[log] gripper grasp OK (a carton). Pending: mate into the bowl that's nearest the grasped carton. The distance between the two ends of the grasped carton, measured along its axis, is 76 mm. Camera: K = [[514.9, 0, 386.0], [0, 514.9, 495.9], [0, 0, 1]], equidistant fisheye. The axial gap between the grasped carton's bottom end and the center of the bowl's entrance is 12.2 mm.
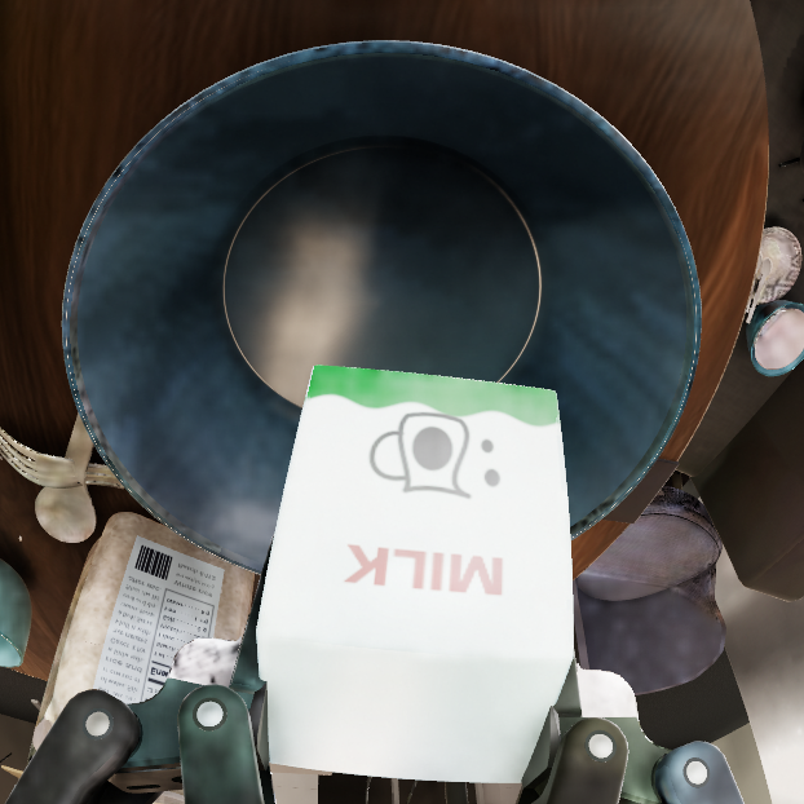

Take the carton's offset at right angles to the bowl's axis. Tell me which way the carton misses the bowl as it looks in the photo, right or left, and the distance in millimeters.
Right, 9 millimeters

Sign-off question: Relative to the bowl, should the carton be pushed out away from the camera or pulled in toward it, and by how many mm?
In toward the camera, 1 mm

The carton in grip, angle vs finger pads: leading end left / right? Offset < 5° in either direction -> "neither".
neither

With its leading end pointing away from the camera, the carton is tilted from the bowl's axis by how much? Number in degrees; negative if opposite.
-16

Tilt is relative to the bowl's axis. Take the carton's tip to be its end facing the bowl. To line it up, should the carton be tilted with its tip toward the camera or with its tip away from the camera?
Tilt it 16° with its tip away from the camera.

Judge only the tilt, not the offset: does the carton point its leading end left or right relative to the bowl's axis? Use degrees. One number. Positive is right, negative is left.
+9

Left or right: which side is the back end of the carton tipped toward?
Left
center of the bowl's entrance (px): (387, 408)
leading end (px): (425, 440)
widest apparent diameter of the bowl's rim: 625 px
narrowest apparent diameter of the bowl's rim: 532 px
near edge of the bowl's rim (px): (342, 53)
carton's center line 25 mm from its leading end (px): (418, 537)
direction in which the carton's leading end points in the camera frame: [0.10, -0.89, 0.44]
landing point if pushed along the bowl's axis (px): (421, 410)
